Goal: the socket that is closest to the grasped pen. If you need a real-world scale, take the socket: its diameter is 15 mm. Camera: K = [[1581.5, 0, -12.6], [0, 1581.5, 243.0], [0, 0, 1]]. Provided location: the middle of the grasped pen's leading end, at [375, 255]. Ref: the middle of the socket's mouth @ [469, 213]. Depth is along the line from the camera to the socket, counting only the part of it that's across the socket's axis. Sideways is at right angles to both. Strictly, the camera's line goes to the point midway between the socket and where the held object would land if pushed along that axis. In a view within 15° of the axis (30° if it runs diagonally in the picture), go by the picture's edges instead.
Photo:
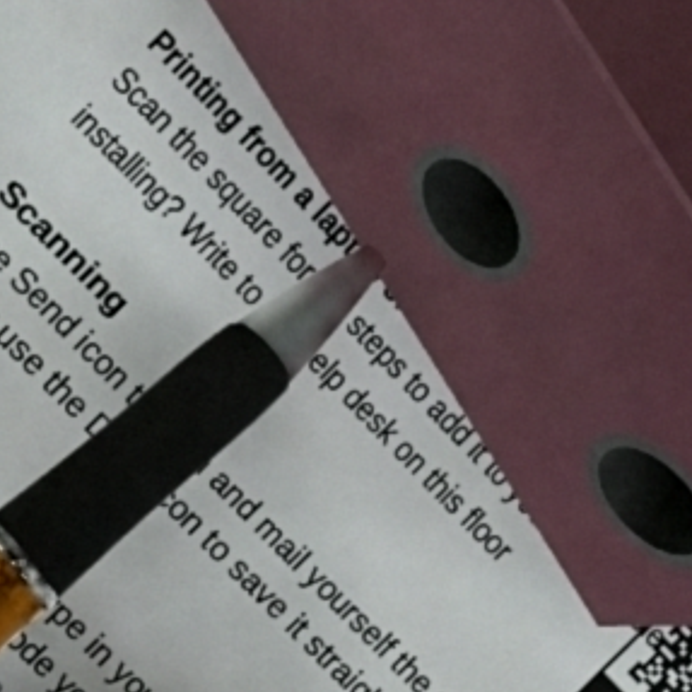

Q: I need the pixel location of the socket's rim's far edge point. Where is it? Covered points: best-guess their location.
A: [438, 233]
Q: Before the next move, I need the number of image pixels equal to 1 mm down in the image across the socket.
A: 8.4
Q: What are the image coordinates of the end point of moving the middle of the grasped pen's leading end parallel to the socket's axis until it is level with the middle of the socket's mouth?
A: [461, 198]
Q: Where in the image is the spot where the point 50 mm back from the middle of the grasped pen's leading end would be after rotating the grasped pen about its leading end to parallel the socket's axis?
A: [37, 479]
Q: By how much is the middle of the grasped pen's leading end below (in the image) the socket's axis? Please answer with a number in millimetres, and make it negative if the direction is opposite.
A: -2.0
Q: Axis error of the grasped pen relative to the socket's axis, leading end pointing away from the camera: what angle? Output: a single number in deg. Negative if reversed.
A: -12
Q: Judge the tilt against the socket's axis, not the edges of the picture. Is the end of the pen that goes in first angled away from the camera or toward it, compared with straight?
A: toward
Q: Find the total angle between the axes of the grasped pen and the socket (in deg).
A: 13°
